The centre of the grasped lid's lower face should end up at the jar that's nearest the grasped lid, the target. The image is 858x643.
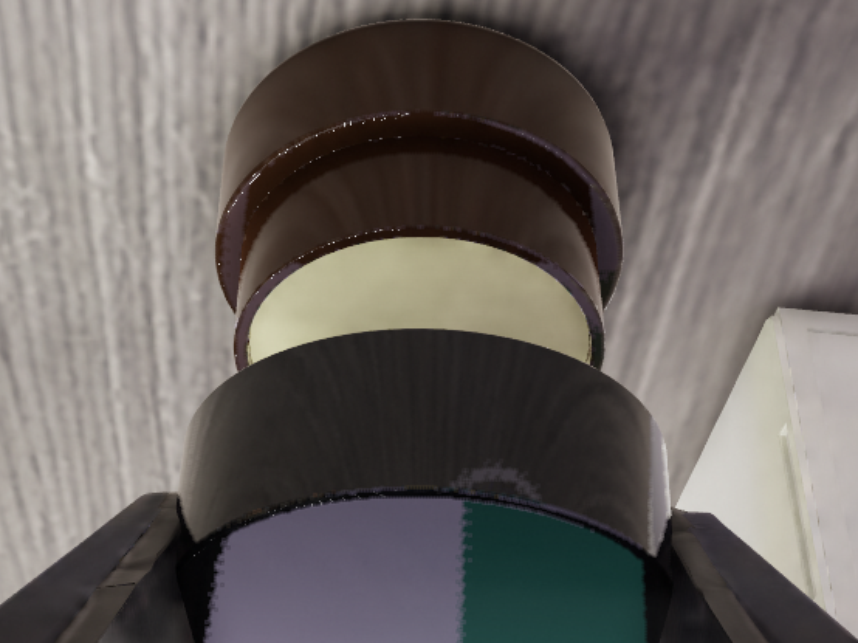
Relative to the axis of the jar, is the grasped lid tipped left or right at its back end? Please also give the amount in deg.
1° left

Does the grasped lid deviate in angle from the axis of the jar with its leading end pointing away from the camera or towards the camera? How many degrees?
5° towards

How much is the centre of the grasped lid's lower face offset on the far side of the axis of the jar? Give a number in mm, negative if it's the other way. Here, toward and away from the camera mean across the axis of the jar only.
-10.3

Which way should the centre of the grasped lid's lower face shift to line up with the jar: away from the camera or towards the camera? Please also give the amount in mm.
10.3 mm away

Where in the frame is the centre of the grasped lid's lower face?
(423, 469)

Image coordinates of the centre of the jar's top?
(419, 359)

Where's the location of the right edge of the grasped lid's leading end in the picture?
(664, 473)

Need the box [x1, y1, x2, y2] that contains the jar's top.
[231, 226, 605, 468]

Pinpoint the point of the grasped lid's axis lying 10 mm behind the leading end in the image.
(421, 564)

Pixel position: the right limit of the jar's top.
(606, 358)

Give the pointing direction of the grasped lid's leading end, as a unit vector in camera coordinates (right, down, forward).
[0.03, -0.85, 0.53]

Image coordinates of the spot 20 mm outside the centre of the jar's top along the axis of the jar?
(419, 513)

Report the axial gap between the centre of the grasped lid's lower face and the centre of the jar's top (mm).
22.1

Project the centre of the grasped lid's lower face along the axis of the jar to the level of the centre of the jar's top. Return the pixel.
(422, 294)
